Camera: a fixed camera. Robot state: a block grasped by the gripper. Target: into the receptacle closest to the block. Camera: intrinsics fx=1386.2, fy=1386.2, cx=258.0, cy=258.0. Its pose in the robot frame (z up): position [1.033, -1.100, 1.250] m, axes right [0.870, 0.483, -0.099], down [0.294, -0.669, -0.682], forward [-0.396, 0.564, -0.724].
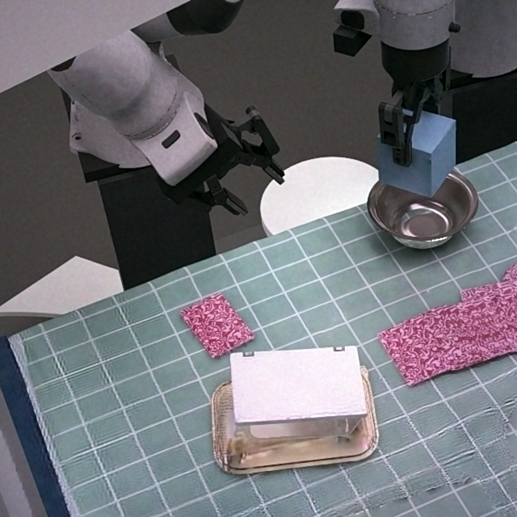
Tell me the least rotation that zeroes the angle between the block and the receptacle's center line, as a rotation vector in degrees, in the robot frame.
[3, 1, 0]

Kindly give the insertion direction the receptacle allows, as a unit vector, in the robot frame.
[0.00, 0.00, -1.00]

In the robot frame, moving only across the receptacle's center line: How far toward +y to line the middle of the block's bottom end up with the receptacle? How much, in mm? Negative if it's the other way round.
1.3

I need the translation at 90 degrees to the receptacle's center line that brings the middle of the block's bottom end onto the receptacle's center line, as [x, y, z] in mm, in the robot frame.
[5.4, 1.3, 0.0]

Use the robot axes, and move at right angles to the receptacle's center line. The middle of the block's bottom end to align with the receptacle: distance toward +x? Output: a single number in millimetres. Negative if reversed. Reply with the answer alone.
5.4

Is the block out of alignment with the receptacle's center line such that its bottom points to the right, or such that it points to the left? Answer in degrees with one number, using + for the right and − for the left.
-0.7
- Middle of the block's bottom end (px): (417, 173)
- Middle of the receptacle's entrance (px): (422, 201)
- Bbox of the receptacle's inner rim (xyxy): [368, 165, 476, 240]
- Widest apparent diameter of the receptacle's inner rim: 108 px
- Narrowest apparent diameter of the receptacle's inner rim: 74 px
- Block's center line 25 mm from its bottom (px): (417, 157)
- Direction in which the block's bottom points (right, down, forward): [0.08, 0.72, 0.69]
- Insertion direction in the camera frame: [0.10, 0.68, 0.72]
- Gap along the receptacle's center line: 47.7 mm
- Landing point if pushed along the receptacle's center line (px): (417, 201)
